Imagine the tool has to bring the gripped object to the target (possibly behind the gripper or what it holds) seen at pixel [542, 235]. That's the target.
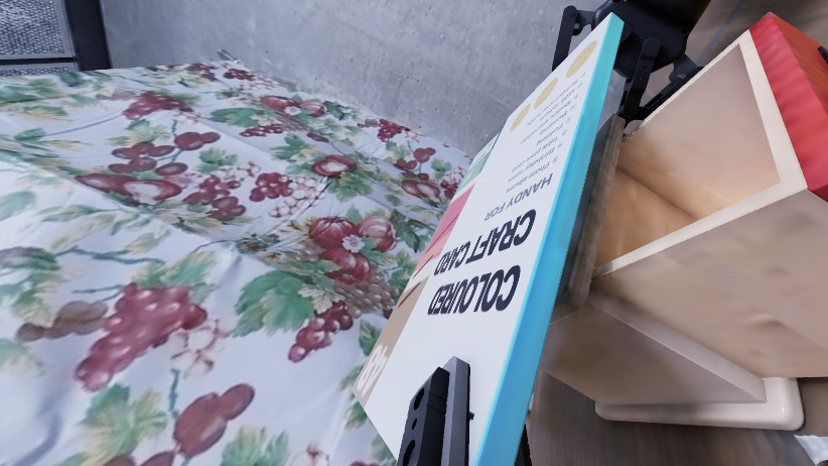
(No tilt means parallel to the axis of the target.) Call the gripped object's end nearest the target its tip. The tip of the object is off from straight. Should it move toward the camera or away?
toward
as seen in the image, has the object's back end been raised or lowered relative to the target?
it's been raised.
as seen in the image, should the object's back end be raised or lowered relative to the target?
it should be lowered.
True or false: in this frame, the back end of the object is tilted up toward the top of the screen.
True
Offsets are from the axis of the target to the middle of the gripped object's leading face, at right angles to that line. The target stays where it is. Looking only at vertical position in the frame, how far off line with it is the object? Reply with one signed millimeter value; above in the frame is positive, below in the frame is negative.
-8 mm
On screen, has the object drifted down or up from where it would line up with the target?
Down
